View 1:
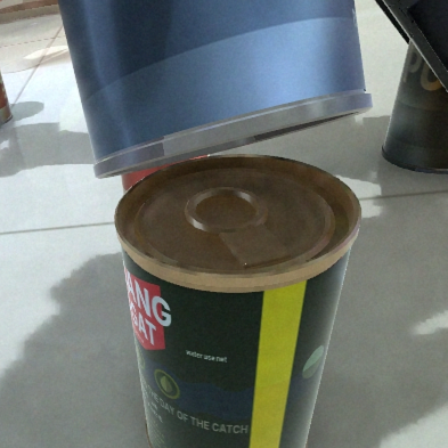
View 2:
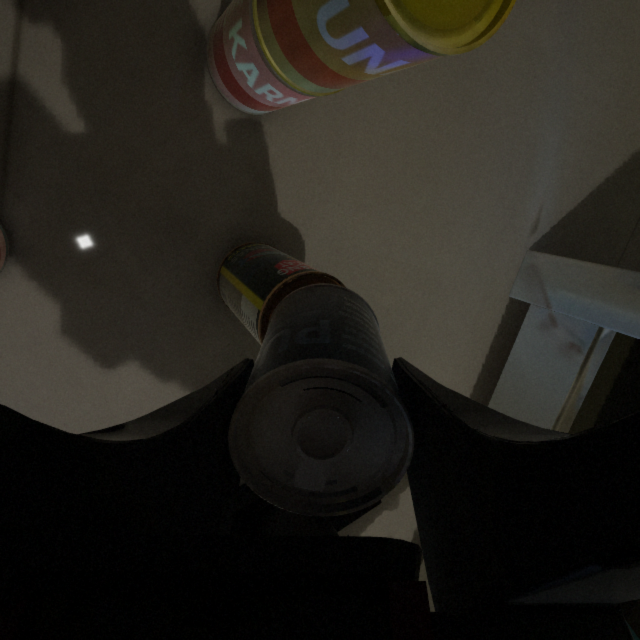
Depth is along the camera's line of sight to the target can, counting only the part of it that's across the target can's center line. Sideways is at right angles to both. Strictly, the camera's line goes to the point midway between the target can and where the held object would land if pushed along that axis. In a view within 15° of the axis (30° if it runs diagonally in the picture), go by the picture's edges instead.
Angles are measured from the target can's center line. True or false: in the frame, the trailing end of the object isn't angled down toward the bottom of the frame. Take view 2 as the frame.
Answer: False
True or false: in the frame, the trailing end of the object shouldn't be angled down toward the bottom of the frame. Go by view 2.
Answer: True
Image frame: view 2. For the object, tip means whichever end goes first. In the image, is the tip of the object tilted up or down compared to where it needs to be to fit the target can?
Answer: up
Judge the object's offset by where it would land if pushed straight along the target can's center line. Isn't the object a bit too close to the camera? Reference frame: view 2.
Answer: No
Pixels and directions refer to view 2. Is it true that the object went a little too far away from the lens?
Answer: Yes
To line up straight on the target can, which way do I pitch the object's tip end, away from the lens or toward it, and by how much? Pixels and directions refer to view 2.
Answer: Toward the lens, 22°
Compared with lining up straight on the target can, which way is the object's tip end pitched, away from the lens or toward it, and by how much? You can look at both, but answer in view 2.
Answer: Away from the lens, 22°
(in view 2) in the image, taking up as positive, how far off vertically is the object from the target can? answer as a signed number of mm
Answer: -1.3 mm
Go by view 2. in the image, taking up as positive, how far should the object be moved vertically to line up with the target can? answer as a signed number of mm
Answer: +1.3 mm
